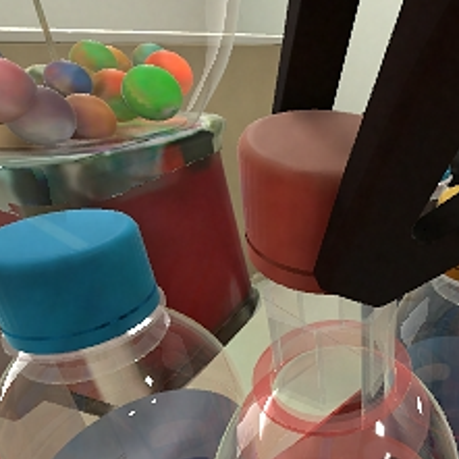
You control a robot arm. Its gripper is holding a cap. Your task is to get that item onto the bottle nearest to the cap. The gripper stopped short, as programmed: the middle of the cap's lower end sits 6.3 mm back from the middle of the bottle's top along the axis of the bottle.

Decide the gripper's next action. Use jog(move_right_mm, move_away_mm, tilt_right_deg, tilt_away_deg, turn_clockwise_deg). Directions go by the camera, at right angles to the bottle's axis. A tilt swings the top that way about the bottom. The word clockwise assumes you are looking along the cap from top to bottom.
jog(-0.4, -7.3, -4, 9, 0)

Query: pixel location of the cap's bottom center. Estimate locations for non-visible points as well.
(329, 241)

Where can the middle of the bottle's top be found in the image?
(329, 290)

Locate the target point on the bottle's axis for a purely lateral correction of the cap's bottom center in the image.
(327, 260)

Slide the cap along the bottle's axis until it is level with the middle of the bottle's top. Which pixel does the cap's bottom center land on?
(330, 270)
